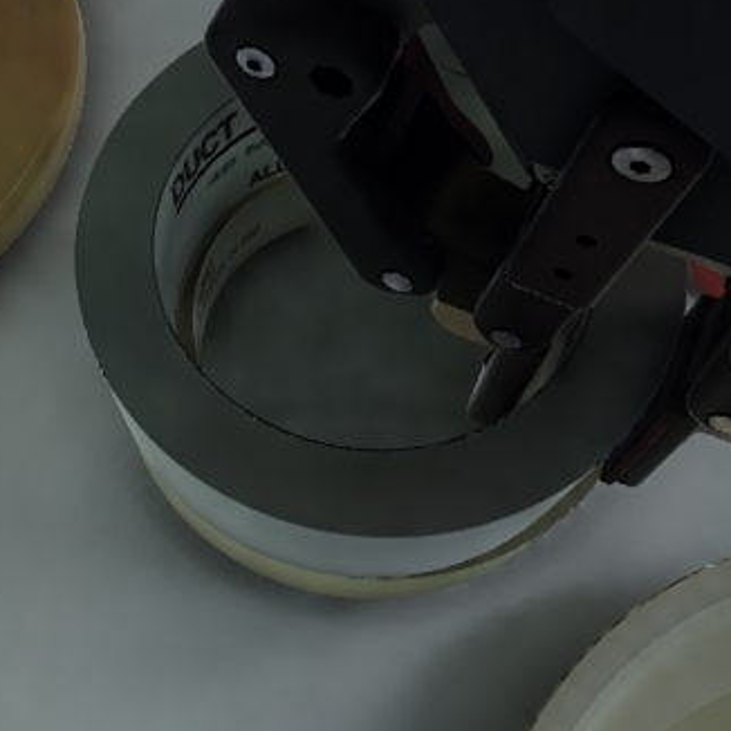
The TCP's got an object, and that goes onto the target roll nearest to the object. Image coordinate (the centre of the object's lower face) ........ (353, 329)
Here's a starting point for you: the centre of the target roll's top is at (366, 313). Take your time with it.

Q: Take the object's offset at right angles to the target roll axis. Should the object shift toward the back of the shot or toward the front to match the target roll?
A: Toward the back
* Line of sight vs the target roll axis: 21.0°
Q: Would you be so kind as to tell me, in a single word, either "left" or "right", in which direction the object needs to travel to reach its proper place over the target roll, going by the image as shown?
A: right
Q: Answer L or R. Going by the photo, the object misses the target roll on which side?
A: L
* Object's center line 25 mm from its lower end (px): (362, 286)
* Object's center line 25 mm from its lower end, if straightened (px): (360, 285)
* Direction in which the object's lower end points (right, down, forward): [0.15, 0.37, 0.92]
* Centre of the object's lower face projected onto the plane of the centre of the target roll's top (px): (352, 338)
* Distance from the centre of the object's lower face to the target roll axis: 6.7 mm
